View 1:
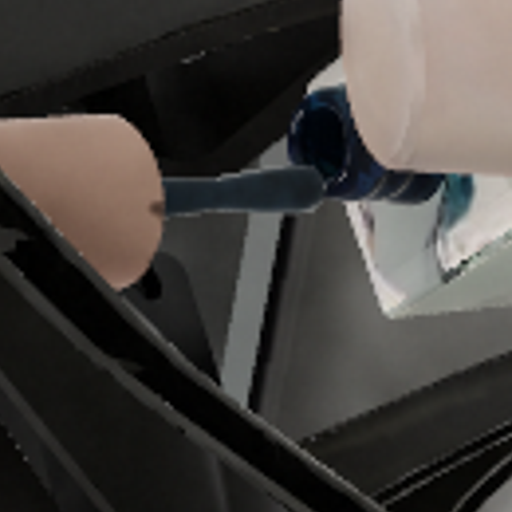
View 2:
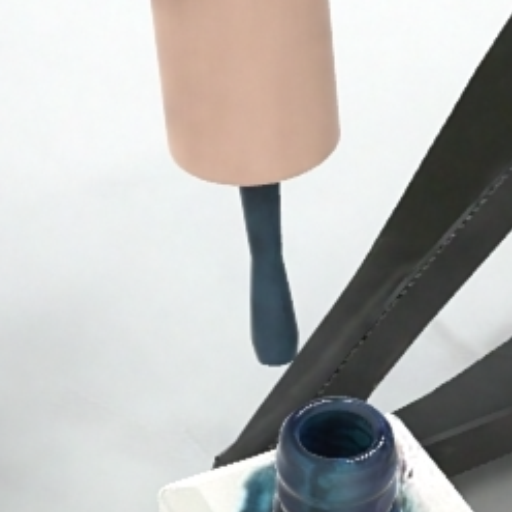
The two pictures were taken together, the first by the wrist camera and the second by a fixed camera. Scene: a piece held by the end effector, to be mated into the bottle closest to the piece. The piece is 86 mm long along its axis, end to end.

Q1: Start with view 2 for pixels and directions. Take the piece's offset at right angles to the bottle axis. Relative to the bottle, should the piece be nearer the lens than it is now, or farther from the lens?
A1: Nearer

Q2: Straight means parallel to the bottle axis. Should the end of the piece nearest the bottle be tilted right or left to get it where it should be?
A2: left

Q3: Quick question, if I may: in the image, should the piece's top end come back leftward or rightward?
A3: It should come back 3° rightward.

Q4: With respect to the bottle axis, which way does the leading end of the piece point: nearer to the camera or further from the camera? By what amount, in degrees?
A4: nearer, 1 deg

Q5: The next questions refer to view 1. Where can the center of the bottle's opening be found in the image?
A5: [318, 143]

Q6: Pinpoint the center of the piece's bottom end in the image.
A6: [317, 187]

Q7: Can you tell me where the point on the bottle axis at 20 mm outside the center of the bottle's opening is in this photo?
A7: [156, 147]

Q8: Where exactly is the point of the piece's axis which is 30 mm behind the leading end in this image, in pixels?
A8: [65, 205]

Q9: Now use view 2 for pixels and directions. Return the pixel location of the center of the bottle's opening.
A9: [336, 429]

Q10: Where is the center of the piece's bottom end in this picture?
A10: [277, 361]

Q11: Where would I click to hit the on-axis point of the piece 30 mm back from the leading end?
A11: [249, 91]

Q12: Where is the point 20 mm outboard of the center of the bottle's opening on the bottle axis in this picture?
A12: [337, 264]

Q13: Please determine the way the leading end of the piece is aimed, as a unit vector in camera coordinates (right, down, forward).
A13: [0.06, 0.79, 0.61]

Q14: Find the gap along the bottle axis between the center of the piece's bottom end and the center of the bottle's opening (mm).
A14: 5 mm

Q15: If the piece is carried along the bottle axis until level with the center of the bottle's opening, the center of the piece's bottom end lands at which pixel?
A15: [278, 401]

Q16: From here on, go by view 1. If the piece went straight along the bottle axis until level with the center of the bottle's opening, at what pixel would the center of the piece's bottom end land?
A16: [357, 185]
